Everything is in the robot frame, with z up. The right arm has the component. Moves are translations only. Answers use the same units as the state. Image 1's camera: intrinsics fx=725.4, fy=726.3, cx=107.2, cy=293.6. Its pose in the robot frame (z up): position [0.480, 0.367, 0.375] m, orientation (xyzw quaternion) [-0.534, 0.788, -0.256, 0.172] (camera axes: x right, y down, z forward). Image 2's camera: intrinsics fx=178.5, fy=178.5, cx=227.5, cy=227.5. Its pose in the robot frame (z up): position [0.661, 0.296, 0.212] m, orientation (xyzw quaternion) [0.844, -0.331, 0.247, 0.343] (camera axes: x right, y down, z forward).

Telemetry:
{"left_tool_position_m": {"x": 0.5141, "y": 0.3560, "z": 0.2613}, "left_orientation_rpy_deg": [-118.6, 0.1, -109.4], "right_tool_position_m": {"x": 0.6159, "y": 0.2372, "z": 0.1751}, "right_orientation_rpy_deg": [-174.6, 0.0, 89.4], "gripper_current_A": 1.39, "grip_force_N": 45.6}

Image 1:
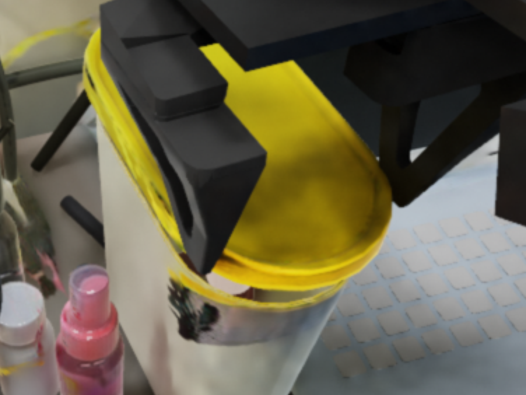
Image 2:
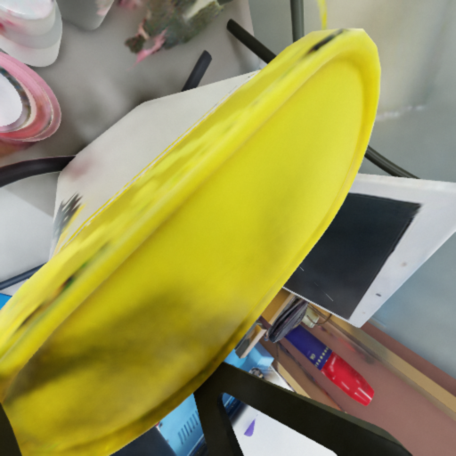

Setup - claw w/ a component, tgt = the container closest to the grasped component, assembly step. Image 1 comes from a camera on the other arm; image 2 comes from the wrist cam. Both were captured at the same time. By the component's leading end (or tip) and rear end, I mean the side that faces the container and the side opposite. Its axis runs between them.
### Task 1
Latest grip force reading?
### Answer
45.6 N
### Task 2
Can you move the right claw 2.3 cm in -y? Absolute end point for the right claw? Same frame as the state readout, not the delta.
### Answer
{"x": 0.6159, "y": 0.2142, "z": 0.1751}
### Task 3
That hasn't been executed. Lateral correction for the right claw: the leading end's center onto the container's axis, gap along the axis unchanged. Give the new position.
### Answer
{"x": 0.6224, "y": 0.2318, "z": 0.1751}
